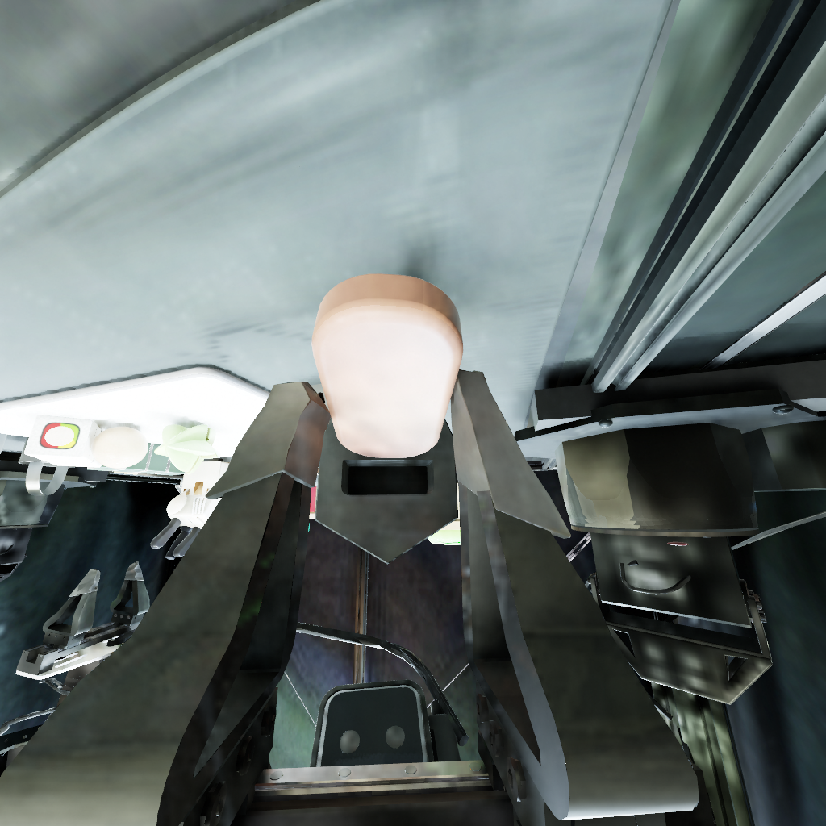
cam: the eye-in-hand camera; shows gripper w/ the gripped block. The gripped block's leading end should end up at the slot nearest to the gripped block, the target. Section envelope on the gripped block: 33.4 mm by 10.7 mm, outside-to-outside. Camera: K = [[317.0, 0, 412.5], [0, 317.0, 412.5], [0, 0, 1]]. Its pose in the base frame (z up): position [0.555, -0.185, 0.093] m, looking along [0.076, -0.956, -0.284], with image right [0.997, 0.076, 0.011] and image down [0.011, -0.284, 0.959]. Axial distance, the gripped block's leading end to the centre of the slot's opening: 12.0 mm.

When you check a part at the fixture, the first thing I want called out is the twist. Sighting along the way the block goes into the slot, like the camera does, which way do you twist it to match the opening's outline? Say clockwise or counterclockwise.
counterclockwise

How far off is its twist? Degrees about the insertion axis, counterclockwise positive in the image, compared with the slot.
-1.6

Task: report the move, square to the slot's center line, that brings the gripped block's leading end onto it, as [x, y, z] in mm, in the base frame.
[0.0, 0.0, 9.9]

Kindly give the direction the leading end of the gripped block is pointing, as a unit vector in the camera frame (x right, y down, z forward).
[-0.07, 0.54, 0.84]

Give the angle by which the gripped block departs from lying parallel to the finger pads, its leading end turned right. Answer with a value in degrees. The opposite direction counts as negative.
+0.2

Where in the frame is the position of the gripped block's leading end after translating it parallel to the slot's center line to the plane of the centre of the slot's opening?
(388, 452)

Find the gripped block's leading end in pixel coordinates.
(388, 446)

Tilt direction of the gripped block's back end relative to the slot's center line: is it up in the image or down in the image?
Up

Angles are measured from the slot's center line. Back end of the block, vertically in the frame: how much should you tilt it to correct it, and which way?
15.8°, down

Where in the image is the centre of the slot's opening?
(388, 477)

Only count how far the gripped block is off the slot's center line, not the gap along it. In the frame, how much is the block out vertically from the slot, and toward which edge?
9.9 mm, toward the top edge

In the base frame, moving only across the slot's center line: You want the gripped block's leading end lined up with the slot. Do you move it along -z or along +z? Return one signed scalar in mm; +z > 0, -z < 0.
+9.9

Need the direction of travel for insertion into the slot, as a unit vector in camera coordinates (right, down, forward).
[-0.08, 0.28, 0.96]

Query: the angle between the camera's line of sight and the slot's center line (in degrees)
5.1°

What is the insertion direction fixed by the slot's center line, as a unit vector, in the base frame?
[0.00, -1.00, 0.00]

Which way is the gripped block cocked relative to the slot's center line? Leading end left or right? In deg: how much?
Right, 0.4°

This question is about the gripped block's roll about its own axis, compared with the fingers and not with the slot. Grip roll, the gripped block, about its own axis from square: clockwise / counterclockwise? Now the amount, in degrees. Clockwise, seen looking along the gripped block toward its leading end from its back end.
Clockwise, 0.9°

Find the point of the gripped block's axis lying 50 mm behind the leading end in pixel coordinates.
(388, 352)

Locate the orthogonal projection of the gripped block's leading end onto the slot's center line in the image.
(388, 473)
